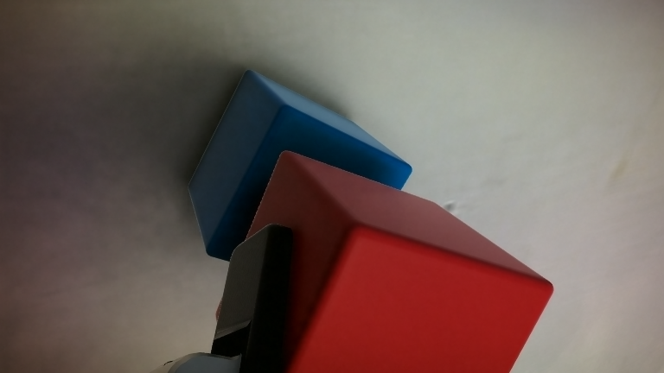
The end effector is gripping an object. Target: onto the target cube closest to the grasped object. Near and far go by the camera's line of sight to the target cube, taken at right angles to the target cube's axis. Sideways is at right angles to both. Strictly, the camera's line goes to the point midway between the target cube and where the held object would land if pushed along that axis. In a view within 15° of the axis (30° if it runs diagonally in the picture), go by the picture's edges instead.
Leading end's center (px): (329, 256)
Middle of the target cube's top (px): (315, 211)
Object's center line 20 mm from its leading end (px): (355, 292)
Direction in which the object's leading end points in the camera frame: [-0.33, -0.32, 0.89]
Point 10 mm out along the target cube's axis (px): (327, 226)
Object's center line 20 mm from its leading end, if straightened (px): (357, 299)
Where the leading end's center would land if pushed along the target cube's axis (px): (309, 226)
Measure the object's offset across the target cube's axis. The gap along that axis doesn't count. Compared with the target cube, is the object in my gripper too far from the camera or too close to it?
It's too far from the camera.
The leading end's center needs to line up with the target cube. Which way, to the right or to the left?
Right
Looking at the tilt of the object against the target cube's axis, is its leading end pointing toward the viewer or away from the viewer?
Away
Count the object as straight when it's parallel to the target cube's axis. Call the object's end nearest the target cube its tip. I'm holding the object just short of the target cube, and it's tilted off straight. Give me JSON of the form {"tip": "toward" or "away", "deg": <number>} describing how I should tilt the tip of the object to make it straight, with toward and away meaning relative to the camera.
{"tip": "toward", "deg": 6}
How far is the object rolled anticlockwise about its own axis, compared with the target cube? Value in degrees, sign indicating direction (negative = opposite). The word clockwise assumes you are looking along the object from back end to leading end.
5
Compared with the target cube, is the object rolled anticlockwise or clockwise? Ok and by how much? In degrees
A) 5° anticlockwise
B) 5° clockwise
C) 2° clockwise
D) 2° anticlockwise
A
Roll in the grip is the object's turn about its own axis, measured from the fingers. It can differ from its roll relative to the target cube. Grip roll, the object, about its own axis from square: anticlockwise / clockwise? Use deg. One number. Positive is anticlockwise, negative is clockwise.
5
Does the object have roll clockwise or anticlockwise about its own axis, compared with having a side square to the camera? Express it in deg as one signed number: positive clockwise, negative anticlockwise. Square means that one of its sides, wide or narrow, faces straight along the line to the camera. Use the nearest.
-34
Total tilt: 6°
